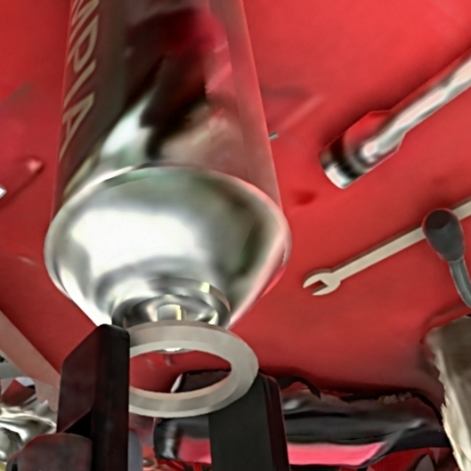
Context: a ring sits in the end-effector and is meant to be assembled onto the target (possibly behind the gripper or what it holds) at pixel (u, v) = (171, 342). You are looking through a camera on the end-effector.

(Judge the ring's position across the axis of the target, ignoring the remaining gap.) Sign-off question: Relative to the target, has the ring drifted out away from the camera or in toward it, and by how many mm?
Out away from the camera, 3.9 mm

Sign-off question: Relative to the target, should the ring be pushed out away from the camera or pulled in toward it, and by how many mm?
In toward the camera, 3.9 mm
